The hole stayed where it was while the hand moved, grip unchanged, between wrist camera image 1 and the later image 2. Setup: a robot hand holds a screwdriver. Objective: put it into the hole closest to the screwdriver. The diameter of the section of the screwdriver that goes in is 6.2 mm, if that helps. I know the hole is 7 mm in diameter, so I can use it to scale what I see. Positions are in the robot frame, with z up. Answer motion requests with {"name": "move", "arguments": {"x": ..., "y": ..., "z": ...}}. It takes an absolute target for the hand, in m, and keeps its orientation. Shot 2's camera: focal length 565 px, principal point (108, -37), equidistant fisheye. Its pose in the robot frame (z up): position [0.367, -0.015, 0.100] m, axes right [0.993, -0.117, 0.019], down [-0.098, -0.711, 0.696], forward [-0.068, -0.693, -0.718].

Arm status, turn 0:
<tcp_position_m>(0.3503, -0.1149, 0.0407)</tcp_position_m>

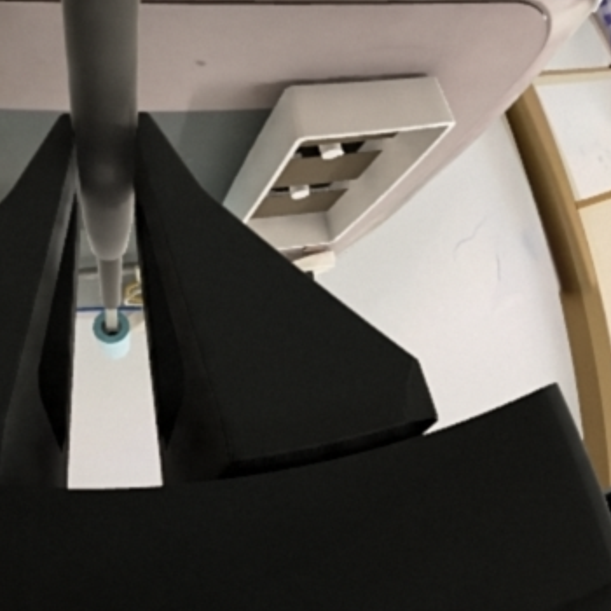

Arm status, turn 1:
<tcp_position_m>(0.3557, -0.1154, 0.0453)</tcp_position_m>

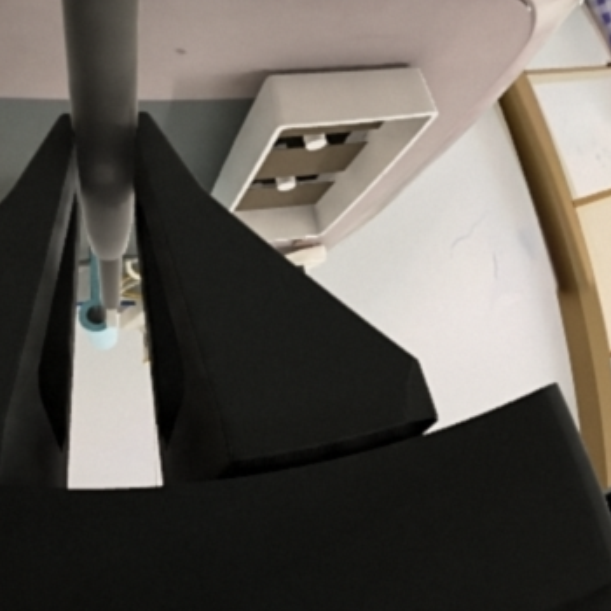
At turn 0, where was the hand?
(0.3503, -0.1149, 0.0407)

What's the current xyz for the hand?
(0.3557, -0.1154, 0.0453)
